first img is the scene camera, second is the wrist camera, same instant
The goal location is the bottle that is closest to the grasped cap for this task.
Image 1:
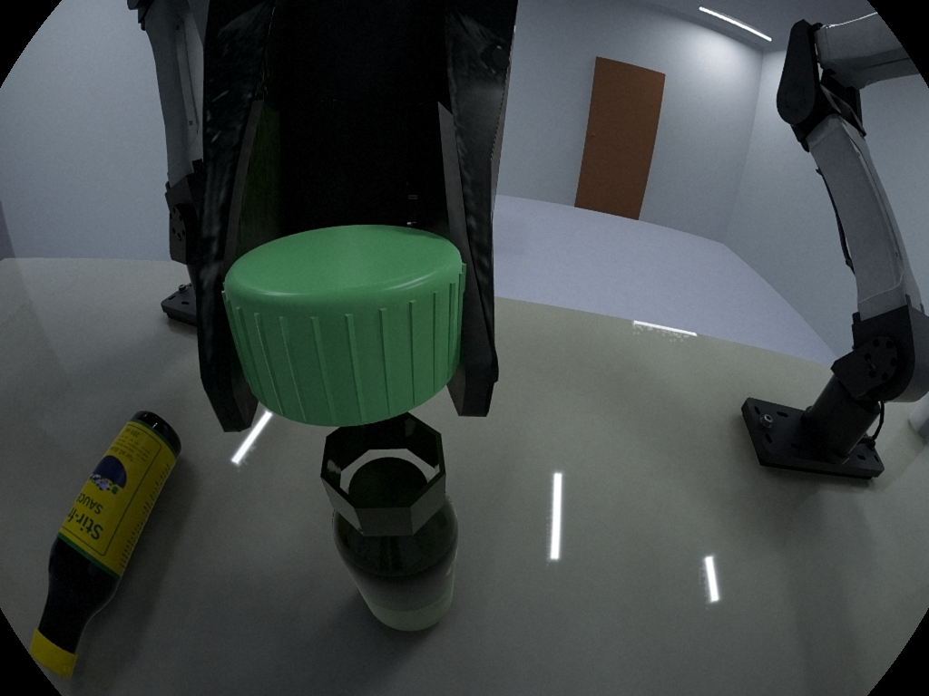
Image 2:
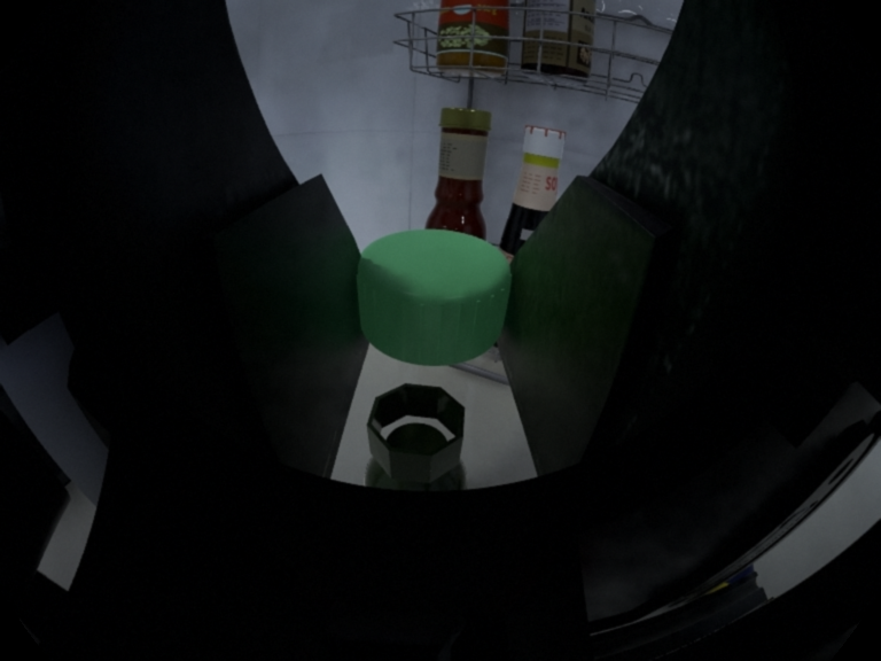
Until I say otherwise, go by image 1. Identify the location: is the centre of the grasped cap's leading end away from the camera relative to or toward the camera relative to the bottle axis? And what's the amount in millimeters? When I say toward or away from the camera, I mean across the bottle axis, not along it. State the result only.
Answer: toward, 3.3 mm

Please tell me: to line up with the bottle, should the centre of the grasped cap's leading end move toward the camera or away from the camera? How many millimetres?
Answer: away, 3.3 mm

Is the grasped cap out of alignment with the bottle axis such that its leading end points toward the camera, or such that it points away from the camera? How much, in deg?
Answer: toward, 4°

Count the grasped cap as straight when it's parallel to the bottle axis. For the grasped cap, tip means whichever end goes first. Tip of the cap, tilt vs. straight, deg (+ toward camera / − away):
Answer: 4°

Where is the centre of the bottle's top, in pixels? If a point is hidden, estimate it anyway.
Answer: (382, 455)

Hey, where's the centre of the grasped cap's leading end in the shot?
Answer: (351, 352)

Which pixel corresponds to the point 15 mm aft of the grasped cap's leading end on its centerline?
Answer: (342, 268)

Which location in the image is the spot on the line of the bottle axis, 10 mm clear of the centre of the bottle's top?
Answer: (378, 427)

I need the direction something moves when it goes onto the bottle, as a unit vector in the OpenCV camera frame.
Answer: [-0.07, 0.81, 0.59]

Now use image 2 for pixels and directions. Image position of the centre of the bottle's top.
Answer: (417, 416)

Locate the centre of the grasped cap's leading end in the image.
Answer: (431, 318)

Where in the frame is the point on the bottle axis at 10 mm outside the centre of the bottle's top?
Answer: (418, 392)

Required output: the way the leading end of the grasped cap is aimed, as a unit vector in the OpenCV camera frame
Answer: [-0.06, 0.79, 0.61]

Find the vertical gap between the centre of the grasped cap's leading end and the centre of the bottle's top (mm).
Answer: 33.3 mm

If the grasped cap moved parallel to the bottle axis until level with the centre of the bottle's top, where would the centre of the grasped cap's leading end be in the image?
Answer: (426, 408)

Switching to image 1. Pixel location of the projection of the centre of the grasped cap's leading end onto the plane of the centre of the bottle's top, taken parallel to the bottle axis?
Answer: (371, 468)

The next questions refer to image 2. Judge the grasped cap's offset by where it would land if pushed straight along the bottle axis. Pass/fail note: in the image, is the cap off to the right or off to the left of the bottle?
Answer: Off to the right
